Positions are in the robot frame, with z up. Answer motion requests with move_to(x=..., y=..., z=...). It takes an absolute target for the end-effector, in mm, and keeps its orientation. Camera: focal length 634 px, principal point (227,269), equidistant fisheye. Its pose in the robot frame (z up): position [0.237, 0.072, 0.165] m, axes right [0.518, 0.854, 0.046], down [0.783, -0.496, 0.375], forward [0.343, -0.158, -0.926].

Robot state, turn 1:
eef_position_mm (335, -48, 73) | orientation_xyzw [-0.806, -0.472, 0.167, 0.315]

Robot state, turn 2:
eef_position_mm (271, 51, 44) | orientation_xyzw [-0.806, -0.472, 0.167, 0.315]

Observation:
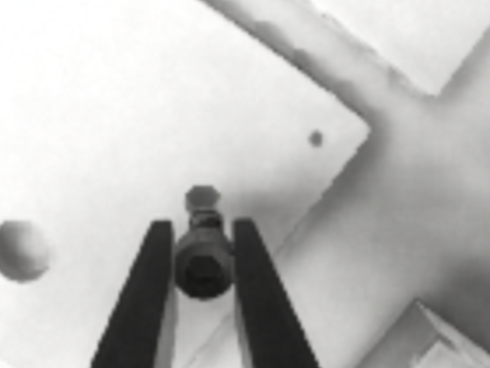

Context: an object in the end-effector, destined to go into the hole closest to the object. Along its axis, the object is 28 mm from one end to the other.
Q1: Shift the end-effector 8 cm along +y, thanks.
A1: move_to(x=271, y=131, z=44)

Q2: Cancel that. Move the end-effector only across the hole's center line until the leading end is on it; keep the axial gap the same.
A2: move_to(x=269, y=52, z=44)

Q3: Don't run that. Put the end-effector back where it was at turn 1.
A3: move_to(x=335, y=-48, z=73)
